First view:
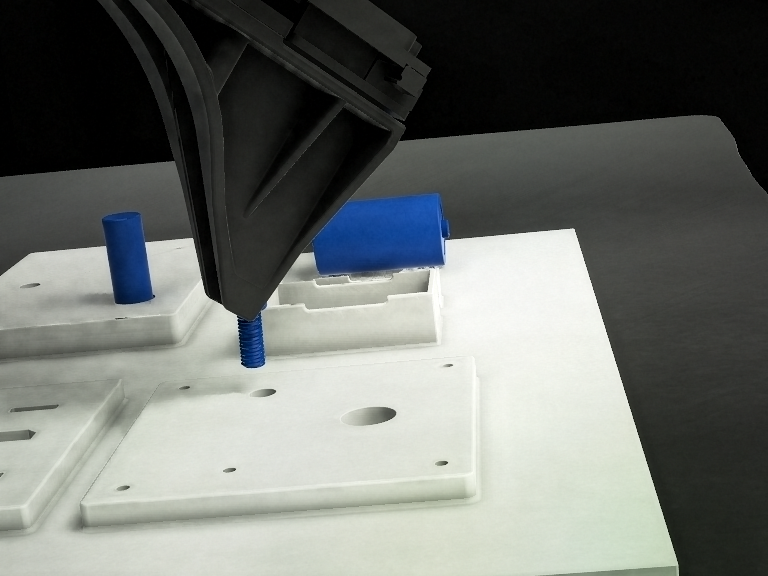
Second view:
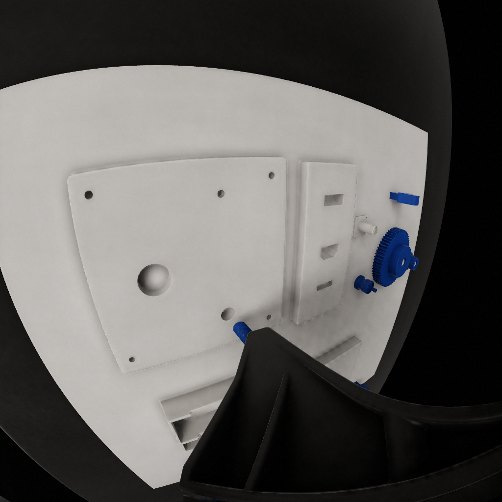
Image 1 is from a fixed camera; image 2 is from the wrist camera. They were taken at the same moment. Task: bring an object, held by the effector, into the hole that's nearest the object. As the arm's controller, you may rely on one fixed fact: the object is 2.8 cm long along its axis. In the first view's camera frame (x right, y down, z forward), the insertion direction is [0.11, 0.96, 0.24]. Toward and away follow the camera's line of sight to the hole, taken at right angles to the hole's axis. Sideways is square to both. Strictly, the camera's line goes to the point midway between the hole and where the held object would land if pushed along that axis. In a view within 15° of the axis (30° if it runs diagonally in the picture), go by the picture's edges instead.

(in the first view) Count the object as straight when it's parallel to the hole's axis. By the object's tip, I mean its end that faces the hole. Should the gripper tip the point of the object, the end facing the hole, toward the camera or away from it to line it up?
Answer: Toward the camera
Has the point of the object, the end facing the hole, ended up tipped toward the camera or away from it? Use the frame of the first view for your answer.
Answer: Away from it
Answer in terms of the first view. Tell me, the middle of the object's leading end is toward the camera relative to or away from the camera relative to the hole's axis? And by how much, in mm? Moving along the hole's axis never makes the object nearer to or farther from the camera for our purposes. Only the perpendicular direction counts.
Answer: Away, 5.0 mm
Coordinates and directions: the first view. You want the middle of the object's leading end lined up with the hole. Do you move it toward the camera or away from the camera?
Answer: Toward
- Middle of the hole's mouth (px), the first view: [262, 392]
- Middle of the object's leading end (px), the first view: [253, 363]
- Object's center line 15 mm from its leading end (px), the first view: [249, 322]
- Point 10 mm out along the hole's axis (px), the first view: [258, 364]
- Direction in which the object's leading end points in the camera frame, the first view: [0.05, 0.94, 0.34]
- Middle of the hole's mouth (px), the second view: [228, 314]
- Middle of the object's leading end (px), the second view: [239, 327]
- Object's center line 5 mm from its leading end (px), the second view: [242, 331]
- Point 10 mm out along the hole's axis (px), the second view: [235, 323]
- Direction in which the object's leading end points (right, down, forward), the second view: [-0.43, -0.22, 0.87]
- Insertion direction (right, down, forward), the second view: [-0.49, -0.31, 0.81]
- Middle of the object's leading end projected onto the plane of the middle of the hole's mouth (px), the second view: [232, 319]
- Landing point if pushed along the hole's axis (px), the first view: [256, 389]
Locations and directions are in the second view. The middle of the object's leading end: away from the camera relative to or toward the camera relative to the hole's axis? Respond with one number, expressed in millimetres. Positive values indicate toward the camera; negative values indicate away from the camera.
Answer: -5.3
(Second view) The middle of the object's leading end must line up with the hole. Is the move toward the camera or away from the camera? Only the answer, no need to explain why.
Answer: Toward
